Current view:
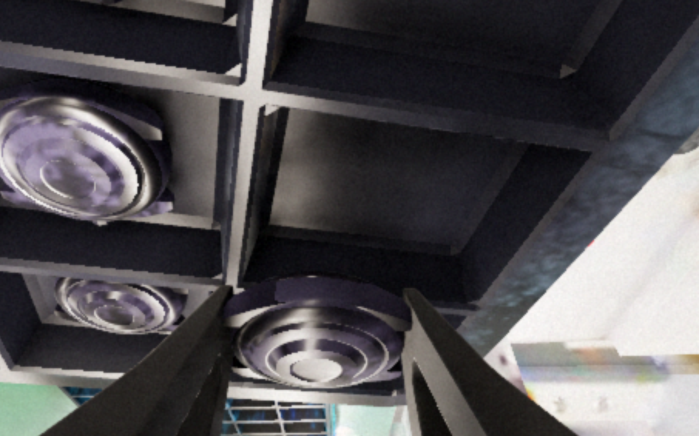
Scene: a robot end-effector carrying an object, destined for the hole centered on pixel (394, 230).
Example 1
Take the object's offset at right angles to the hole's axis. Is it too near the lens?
No

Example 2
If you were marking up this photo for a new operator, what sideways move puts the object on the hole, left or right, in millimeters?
Right, 20 mm

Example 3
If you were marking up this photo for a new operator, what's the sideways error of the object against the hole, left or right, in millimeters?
Left, 20 mm
